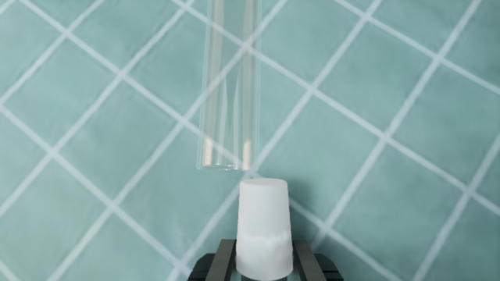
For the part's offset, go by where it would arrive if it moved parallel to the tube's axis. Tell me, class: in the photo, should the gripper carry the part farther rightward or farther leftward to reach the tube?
It should carry it farther leftward.

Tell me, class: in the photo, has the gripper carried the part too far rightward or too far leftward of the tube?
It has carried it too far rightward.

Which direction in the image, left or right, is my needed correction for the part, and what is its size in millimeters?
Left, 11.9 mm

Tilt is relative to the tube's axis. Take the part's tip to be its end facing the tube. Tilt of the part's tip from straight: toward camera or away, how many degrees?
Toward, 10°

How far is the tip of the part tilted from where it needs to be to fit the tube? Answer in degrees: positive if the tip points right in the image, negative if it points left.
-2°

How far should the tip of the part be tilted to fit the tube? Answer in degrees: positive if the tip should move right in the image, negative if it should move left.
+2°
